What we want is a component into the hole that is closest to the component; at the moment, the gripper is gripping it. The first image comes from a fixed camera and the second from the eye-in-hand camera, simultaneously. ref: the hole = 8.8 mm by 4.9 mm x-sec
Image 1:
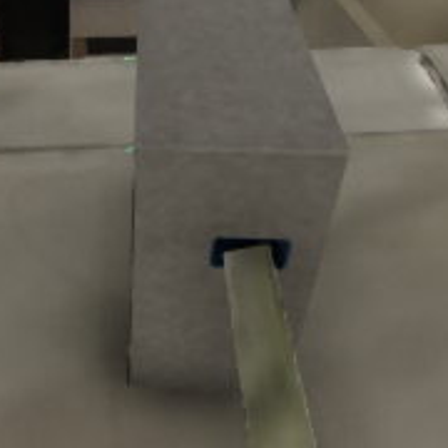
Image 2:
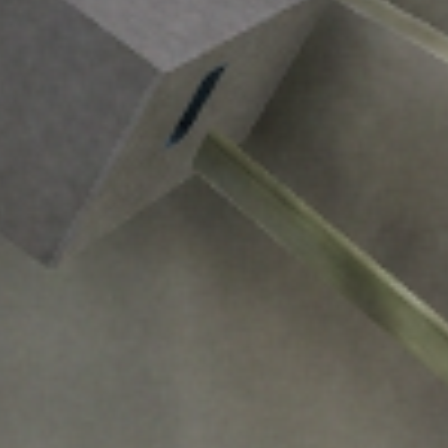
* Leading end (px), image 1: (246, 252)
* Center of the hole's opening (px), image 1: (249, 253)
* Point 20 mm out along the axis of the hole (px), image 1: (275, 404)
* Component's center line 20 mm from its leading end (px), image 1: (273, 400)
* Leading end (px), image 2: (202, 148)
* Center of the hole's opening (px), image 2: (195, 106)
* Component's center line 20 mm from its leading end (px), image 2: (367, 286)
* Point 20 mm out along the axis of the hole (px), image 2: (366, 234)
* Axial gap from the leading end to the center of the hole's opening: 3.3 mm
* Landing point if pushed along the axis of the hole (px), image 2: (173, 126)
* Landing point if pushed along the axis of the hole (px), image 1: (243, 231)
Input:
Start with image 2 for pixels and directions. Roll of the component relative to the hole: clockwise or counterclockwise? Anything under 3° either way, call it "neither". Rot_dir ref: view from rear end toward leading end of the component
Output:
Counterclockwise
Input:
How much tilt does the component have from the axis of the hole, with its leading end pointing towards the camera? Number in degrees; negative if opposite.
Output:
-4.8
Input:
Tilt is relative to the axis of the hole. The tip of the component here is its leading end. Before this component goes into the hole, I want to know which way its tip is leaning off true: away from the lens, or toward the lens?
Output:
Away from the lens
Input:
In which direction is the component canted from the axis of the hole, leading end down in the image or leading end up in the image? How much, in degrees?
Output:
Up, 3.2°
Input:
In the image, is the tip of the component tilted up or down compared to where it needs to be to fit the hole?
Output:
up
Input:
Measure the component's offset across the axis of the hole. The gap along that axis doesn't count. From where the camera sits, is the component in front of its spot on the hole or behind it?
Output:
in front
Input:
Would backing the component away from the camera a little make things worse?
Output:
No
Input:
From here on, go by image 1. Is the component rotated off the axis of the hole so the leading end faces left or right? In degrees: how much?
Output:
Left, 0.7°
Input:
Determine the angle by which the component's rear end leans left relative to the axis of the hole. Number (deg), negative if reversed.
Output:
-0.7
